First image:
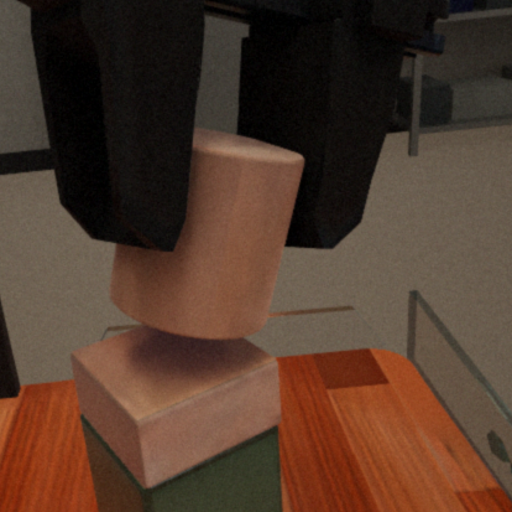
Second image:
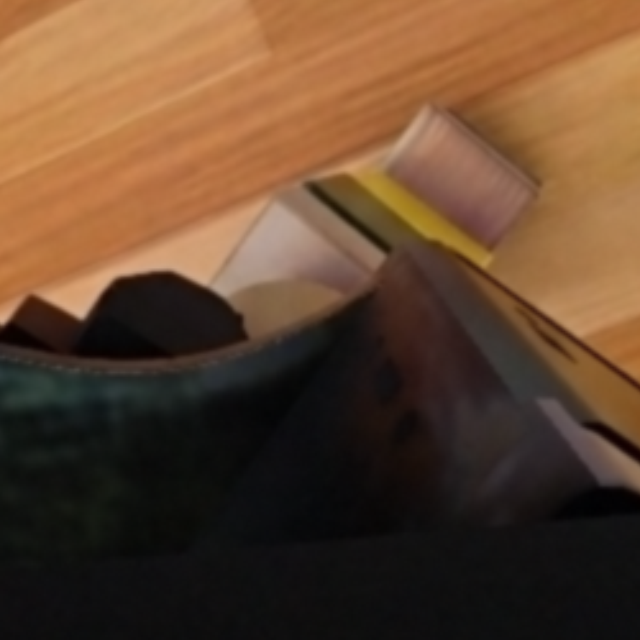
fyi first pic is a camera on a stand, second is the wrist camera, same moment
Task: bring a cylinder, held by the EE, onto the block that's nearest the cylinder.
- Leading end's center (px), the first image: (187, 305)
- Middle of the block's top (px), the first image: (169, 354)
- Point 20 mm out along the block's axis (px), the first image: (157, 256)
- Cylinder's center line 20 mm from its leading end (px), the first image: (208, 198)
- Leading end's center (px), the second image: (289, 376)
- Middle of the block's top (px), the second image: (296, 333)
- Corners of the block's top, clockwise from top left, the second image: (275, 188), (438, 321), (316, 470), (161, 344)
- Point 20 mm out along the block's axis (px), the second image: (259, 361)
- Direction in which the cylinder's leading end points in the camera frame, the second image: [0.01, -0.47, 0.88]
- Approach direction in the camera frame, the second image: [0.18, -0.26, 0.95]
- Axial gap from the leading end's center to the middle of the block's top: 10 mm
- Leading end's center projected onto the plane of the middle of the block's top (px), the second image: (306, 361)
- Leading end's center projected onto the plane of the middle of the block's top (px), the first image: (192, 352)
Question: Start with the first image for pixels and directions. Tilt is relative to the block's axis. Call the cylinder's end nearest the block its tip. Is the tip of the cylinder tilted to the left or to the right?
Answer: The tip is tilted to the left.
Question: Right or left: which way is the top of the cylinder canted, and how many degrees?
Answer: Right, 16 degrees
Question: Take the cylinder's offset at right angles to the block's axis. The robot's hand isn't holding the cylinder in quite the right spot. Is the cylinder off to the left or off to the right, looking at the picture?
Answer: It's off to the right.
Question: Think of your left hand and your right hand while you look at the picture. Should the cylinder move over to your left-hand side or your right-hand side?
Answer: It should move over to the left-hand side.
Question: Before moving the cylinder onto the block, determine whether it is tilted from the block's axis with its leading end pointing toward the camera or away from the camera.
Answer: Toward
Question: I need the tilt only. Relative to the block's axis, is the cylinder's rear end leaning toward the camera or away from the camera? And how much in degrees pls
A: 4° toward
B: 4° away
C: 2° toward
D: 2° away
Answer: B
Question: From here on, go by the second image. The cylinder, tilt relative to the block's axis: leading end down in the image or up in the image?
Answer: Up
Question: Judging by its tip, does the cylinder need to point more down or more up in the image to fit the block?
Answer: down
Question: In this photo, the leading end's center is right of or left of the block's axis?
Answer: Right
